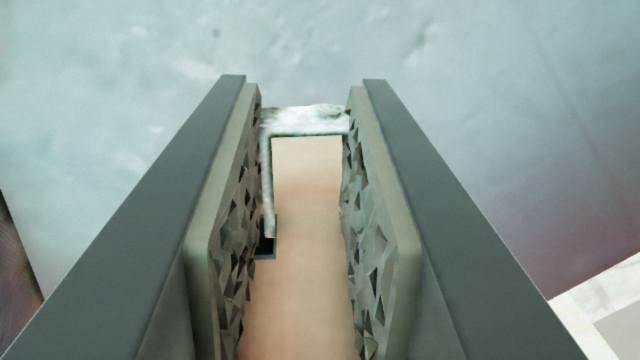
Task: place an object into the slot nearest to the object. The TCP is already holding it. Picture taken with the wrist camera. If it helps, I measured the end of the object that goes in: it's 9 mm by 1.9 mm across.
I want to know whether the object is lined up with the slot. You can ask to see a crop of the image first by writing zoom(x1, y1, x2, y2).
zoom(140, 50, 370, 280)
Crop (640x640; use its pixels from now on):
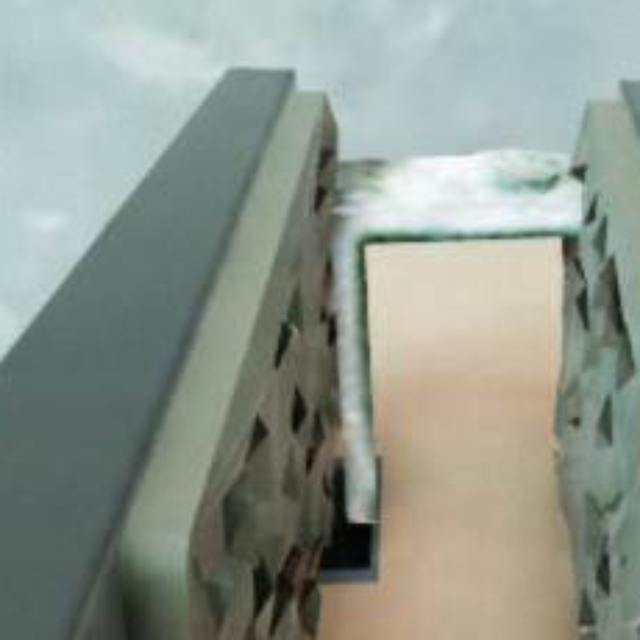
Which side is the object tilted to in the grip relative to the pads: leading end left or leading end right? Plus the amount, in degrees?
right, 2°
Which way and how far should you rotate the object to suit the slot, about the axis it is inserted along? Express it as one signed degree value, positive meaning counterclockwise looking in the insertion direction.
-3°
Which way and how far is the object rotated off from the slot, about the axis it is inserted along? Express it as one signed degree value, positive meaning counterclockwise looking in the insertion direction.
+3°
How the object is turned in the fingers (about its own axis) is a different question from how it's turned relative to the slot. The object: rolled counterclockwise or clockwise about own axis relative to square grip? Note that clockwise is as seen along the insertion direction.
counterclockwise
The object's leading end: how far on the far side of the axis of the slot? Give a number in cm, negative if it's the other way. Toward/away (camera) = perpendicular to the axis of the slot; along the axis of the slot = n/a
0.01
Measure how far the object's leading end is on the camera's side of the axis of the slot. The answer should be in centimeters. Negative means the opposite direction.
-0.01
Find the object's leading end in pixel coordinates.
(361, 496)
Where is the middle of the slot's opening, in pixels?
(338, 515)
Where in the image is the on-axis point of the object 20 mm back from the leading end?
(347, 218)
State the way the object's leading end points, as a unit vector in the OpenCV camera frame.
[-0.01, 0.88, 0.48]
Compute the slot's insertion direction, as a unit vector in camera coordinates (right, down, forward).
[-0.01, 0.87, 0.49]
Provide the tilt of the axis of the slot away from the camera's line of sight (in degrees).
54°
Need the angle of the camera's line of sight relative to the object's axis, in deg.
55°
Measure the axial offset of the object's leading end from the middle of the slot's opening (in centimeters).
0.14 cm
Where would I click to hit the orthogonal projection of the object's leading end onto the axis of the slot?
(337, 498)
